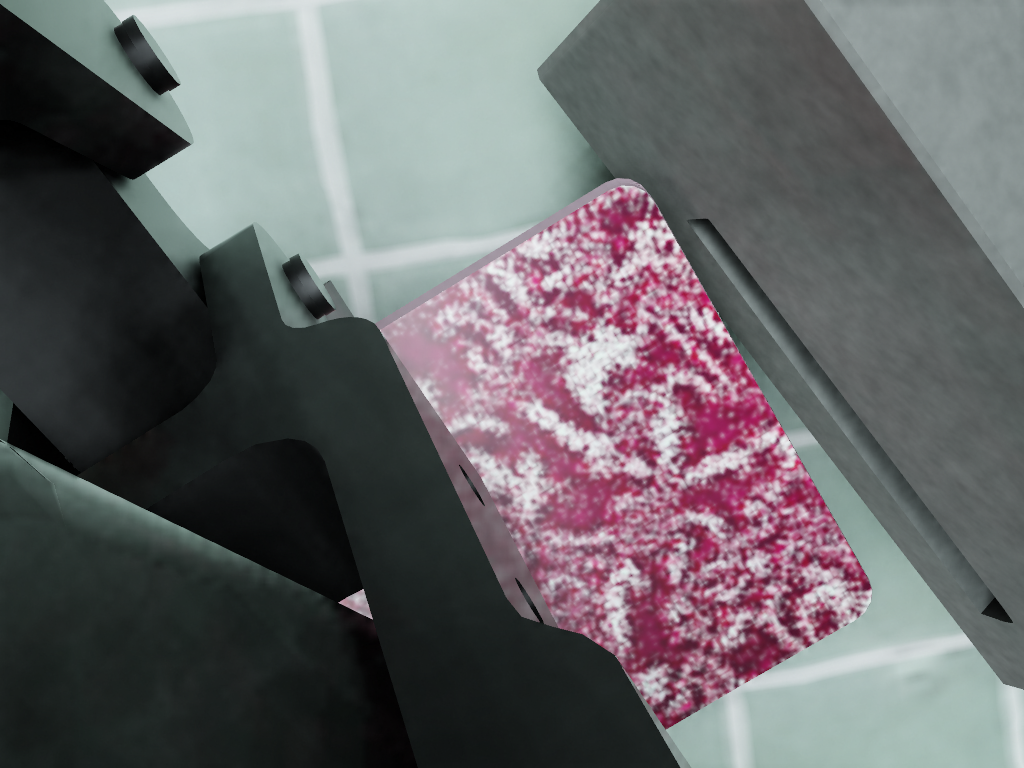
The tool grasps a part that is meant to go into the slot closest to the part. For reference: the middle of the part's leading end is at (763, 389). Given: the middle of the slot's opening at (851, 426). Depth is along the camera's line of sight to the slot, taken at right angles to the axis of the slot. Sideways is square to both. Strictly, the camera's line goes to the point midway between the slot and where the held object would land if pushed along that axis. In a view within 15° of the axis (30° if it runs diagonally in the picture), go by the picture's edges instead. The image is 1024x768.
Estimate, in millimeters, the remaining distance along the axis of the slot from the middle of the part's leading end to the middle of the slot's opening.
5 mm

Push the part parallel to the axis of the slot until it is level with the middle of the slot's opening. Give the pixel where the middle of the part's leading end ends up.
(791, 362)

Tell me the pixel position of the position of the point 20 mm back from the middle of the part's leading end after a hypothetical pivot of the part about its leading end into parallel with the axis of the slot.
(641, 508)

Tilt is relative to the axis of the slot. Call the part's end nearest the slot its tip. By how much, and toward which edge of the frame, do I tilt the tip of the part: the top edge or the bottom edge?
13° toward the top edge

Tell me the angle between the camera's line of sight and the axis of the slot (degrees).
63

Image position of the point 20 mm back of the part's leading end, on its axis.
(612, 482)

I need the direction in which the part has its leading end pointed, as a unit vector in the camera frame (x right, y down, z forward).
[0.85, -0.52, 0.00]

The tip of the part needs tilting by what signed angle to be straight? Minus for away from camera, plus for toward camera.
-13°

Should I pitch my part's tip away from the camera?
Yes.

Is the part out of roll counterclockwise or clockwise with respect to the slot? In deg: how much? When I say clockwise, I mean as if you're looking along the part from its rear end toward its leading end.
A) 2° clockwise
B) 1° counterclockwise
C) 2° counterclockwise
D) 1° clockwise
A

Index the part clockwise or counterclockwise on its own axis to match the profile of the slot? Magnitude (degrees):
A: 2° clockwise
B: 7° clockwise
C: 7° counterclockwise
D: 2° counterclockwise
D

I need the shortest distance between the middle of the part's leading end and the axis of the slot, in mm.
10
